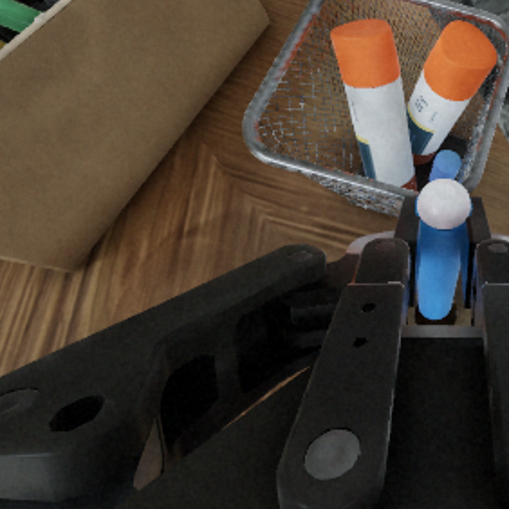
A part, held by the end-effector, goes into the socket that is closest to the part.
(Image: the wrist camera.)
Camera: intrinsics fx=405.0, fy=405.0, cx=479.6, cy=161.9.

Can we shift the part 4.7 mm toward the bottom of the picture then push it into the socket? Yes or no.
No. Tilt the part's tail end 2 degrees left and 14 degrees toward the bottom of the picture, pivoting on its leading end. Then make that move, and slide it straight in.
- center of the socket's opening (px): (434, 312)
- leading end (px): (435, 302)
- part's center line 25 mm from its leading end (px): (436, 285)
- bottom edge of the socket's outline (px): (433, 336)
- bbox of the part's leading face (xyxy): [418, 286, 451, 320]
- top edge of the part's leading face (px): (435, 286)
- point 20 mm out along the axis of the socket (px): (434, 310)
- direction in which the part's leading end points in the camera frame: [-0.12, 0.60, 0.79]
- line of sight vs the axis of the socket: 3 degrees

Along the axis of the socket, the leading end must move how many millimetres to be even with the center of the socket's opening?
Can't tell exactly when looking along the axis: probably 0 to 21 mm. A look from the side would help.
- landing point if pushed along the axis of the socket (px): (435, 303)
